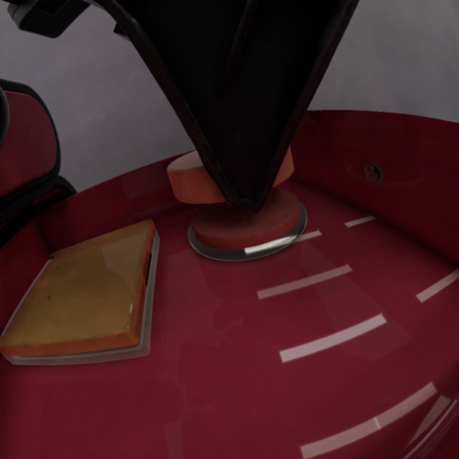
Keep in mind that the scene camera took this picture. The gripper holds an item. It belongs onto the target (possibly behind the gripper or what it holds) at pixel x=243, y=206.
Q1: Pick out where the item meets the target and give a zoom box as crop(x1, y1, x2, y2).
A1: crop(140, 100, 350, 310)
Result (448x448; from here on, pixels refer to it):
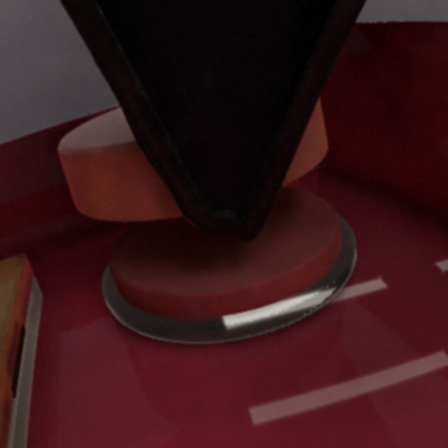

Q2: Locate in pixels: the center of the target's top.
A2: [221, 227]

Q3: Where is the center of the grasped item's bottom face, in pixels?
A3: [198, 164]

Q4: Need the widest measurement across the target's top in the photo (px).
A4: 236

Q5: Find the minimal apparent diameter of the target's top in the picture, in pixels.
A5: 98

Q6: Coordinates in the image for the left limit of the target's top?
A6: [108, 252]

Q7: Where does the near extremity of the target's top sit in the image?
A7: [235, 287]

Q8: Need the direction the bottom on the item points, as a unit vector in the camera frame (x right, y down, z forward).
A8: [0.23, 0.84, 0.49]

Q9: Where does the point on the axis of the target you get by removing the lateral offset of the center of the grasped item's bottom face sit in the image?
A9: [209, 175]

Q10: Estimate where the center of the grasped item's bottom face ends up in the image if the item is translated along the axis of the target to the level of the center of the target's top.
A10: [209, 212]

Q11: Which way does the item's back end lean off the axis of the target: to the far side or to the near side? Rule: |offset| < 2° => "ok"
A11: ok

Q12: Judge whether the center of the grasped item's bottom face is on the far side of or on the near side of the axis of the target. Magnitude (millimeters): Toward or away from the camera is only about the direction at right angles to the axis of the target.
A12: 9.8 mm to the far side

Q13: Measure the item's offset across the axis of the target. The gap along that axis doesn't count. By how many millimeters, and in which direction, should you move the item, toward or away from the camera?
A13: 9.8 mm toward the camera

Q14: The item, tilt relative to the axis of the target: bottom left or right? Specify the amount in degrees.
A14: 0.9° right
